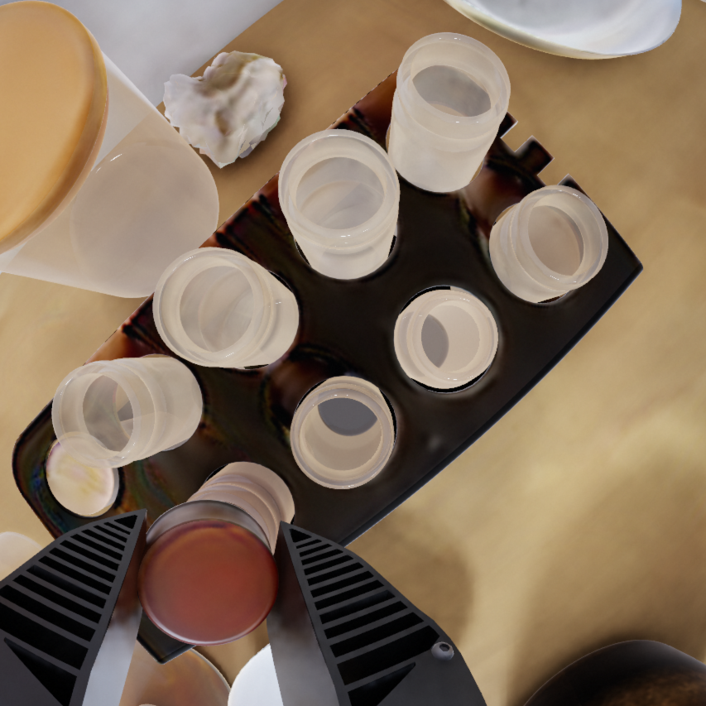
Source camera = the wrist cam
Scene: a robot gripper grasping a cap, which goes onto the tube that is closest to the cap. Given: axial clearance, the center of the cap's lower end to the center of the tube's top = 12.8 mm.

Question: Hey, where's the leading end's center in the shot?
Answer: [205, 561]

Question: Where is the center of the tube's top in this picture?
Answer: [220, 541]

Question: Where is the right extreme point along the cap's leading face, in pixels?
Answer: [271, 560]

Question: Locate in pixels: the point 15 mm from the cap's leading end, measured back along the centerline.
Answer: [208, 587]

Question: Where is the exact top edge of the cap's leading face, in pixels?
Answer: [205, 498]

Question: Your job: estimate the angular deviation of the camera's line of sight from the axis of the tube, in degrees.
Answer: 26.6°

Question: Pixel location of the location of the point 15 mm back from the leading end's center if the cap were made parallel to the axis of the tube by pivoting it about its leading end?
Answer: [183, 589]

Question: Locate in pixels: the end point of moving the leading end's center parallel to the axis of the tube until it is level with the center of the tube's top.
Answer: [221, 542]

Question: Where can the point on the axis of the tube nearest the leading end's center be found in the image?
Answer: [205, 560]

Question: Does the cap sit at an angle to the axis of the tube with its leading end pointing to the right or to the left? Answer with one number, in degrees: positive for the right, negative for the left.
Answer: -19.4

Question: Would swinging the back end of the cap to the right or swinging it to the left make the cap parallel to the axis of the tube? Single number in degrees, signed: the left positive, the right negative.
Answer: 19.4

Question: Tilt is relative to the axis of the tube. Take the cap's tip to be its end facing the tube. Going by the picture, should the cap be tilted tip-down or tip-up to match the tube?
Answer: tip-up

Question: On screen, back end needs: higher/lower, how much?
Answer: Lower, 2.8°

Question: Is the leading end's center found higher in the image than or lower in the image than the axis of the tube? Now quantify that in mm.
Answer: lower, 0.4 mm
